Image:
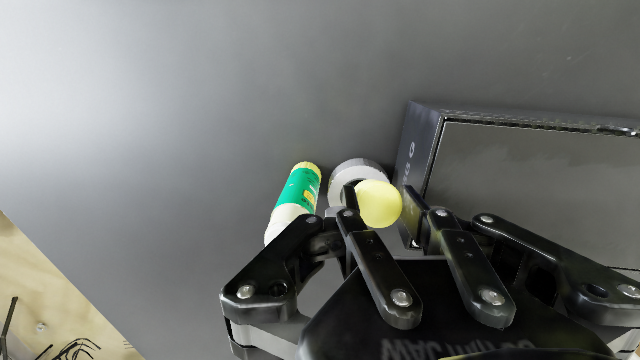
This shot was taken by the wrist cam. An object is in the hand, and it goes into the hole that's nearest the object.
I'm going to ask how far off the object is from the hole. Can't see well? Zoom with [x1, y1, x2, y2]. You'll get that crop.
[290, 120, 450, 280]
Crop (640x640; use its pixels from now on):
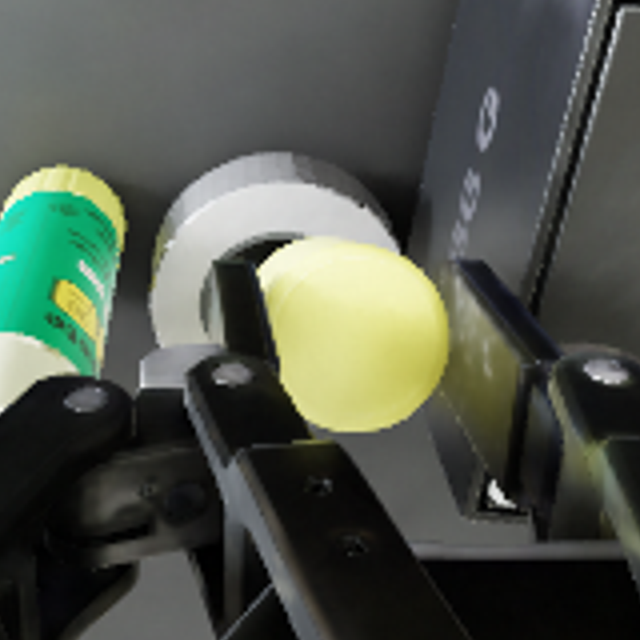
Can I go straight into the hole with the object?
No. Swing the object's tail end 7° left and 20° away from the camera, pivoting on its leading end. Shift the object 8 mm left and 16 mm away from the camera. Then slide it straight in.
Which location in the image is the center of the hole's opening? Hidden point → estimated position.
(280, 305)
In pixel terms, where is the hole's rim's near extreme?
(266, 240)
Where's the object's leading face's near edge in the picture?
(304, 239)
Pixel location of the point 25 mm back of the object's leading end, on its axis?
(350, 336)
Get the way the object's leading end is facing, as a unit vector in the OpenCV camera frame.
[0.03, -0.04, 1.00]
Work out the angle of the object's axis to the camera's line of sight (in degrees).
12°
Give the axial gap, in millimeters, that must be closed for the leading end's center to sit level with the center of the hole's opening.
40 mm
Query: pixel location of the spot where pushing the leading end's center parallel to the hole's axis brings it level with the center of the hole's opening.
(303, 235)
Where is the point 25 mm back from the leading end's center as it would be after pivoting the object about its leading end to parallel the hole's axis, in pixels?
(341, 389)
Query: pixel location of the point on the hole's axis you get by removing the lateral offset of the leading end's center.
(295, 398)
